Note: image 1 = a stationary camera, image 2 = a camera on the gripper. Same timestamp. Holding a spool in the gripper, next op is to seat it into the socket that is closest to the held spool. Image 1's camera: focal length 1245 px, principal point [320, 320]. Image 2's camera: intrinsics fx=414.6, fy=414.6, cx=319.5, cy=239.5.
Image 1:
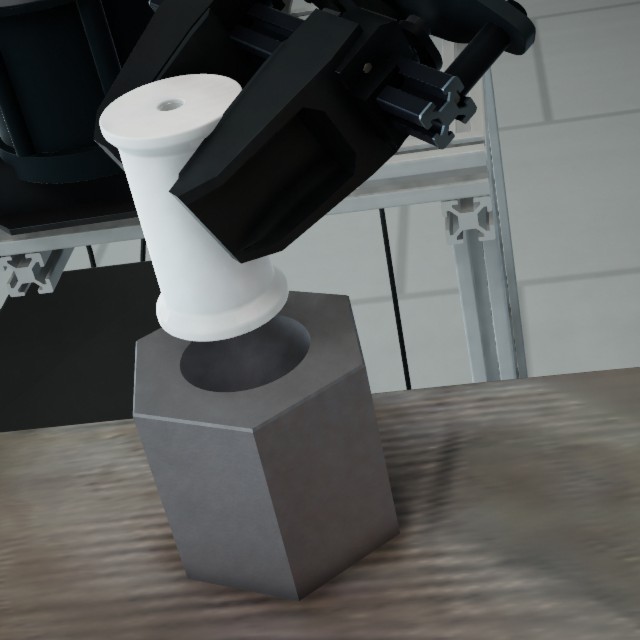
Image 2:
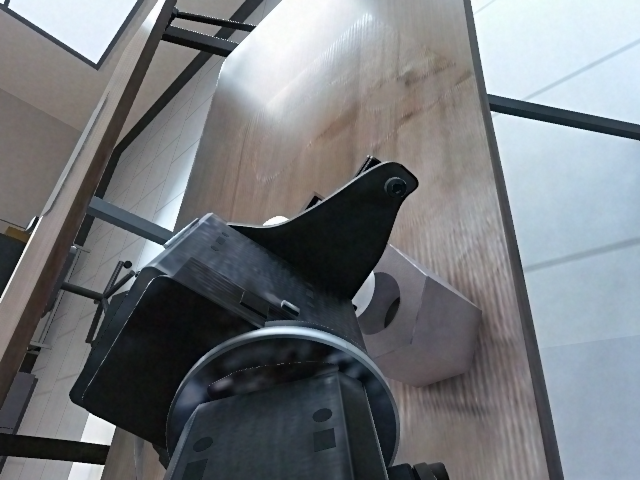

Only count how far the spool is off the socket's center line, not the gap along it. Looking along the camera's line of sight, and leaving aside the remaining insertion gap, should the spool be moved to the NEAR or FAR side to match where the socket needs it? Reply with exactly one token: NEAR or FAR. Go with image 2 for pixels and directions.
NEAR
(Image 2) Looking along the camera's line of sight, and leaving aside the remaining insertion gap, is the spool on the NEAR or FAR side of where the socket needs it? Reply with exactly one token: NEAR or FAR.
FAR
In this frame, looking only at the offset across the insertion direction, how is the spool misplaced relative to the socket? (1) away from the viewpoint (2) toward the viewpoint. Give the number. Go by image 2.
1
